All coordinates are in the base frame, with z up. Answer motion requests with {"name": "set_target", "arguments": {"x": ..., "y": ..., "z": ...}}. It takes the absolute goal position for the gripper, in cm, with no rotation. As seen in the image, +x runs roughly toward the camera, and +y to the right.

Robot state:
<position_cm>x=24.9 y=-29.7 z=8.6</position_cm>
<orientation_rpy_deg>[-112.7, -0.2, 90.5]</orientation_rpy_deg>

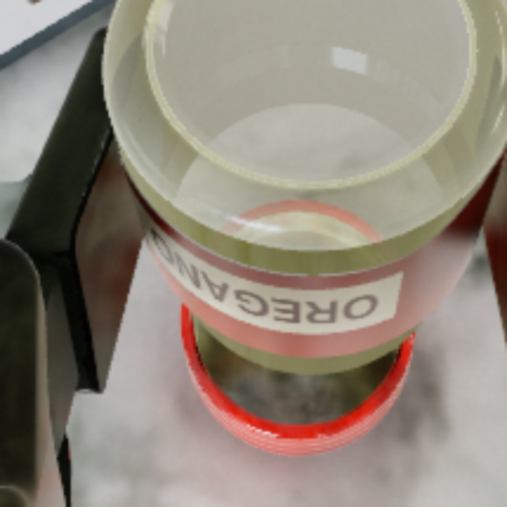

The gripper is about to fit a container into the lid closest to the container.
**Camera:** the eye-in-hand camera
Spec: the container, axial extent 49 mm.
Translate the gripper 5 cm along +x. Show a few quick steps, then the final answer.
Now at x=24.9 y=-29.7 z=8.6
Move by x=5.0 y=0.0 z=0.0
x: 24.9 + 5.0 = 29.9
y: -29.7 + 0.0 = -29.7
z: 8.6 + 0.0 = 8.6
So: {"name": "set_target", "arguments": {"x": 29.9, "y": -29.7, "z": 8.6}}

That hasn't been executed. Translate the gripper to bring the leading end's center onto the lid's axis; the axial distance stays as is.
{"name": "set_target", "arguments": {"x": 24.4, "y": -29.9, "z": 8.6}}
